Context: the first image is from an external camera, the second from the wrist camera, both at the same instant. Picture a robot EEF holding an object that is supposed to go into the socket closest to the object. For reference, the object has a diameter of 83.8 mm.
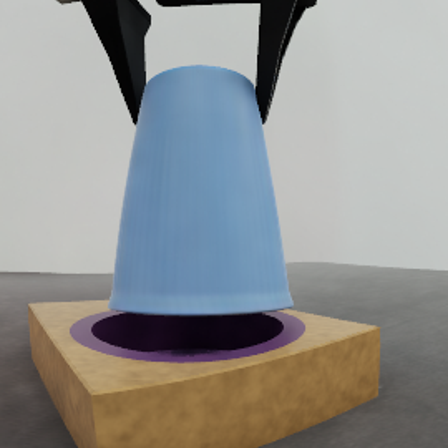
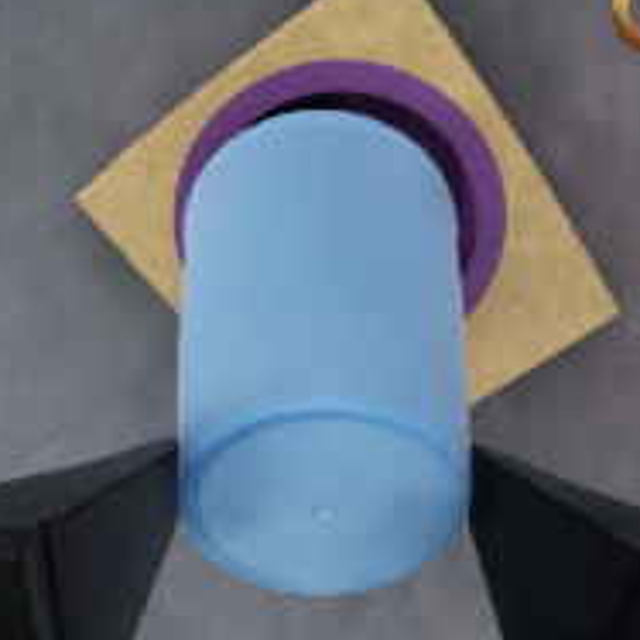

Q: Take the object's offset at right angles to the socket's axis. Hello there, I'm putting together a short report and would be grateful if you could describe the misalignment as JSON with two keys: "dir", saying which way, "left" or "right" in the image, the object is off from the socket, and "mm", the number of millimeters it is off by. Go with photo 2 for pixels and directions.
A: {"dir": "left", "mm": 6.3}

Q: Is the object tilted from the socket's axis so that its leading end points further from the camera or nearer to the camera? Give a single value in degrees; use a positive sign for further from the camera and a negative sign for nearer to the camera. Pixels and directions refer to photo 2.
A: -8

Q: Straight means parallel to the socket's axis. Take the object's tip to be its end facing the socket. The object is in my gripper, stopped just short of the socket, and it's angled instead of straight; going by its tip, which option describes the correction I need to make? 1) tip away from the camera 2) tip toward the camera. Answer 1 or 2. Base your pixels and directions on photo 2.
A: 1

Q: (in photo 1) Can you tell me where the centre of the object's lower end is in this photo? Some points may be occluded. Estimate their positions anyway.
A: (200,309)

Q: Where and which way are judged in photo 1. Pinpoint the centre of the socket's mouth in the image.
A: (187,326)

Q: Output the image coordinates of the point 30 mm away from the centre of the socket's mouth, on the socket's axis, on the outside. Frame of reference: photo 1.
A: (185,261)

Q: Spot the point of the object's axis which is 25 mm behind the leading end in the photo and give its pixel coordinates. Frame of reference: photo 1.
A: (199,255)

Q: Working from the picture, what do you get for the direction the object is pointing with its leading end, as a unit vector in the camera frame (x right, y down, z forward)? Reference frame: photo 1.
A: [0.02, 0.96, -0.27]

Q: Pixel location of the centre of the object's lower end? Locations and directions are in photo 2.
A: (320,239)

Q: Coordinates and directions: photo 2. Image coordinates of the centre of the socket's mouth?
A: (340,228)

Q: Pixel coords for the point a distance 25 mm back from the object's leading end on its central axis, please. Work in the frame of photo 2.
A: (321,283)

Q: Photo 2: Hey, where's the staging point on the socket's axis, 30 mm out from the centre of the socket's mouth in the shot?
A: (342,266)

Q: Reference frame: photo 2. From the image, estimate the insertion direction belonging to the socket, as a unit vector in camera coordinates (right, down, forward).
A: [0.02, -0.48, 0.88]

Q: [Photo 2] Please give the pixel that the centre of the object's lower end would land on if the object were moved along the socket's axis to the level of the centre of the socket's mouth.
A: (320,230)

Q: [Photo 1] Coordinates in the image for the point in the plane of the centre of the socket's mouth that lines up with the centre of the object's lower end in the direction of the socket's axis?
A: (201,325)

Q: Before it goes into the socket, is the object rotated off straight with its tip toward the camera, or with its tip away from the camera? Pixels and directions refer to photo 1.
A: It's rotated with its tip toward the camera.

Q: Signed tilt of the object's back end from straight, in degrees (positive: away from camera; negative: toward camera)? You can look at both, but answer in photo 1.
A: +8°

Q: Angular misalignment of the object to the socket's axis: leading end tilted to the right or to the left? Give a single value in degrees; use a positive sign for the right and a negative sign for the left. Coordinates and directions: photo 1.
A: -1
